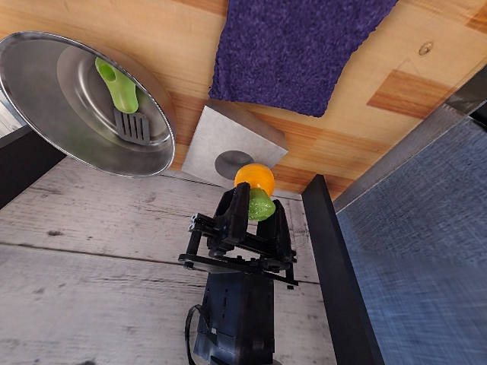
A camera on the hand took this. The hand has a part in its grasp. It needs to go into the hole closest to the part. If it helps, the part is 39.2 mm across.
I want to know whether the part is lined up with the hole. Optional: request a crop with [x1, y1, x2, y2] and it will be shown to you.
[160, 100, 310, 250]
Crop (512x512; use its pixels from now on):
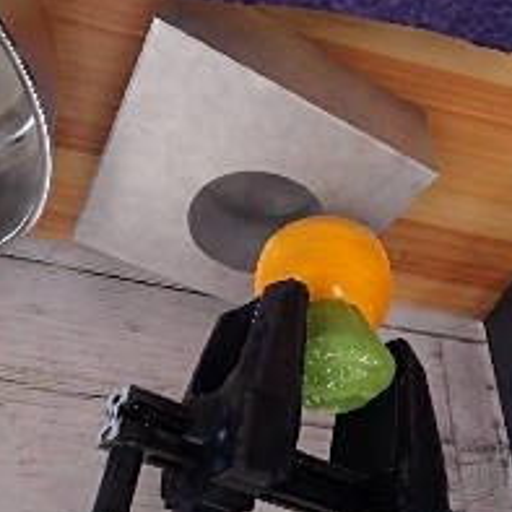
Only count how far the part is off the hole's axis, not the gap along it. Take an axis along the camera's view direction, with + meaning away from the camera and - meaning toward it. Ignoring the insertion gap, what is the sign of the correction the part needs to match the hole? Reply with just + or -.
-
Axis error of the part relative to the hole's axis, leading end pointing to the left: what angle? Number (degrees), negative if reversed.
4
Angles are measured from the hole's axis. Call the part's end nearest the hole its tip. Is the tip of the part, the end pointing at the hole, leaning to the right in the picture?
No
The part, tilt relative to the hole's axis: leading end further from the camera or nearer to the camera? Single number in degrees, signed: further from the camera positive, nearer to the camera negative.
5
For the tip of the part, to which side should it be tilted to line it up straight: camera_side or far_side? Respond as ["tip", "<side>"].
["tip", "camera_side"]
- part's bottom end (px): (320, 260)
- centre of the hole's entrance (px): (256, 226)
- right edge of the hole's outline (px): (327, 232)
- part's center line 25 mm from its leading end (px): (326, 319)
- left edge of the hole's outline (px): (186, 221)
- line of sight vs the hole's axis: 43 degrees
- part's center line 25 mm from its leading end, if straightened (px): (318, 325)
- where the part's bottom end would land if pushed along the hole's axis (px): (320, 238)
